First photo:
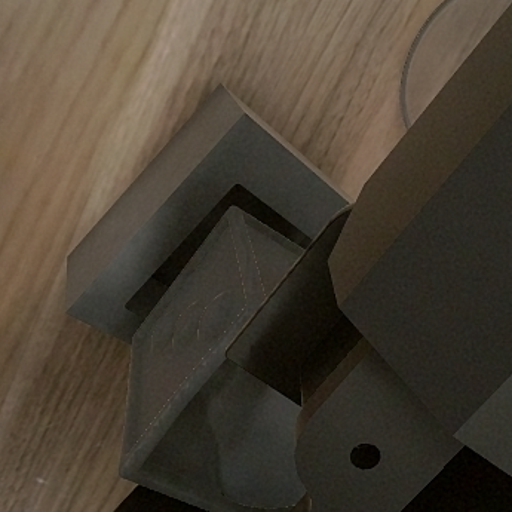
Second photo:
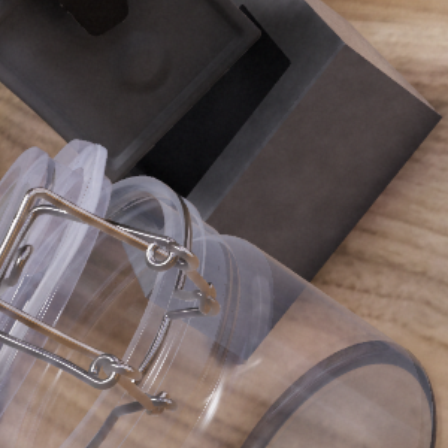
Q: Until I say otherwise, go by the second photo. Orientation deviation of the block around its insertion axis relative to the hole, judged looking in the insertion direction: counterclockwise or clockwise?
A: counterclockwise
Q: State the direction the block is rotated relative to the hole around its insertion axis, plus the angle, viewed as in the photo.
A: counterclockwise, 6°
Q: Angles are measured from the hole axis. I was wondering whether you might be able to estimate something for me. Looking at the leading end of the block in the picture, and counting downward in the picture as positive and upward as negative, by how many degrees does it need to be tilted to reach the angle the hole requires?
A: -9°
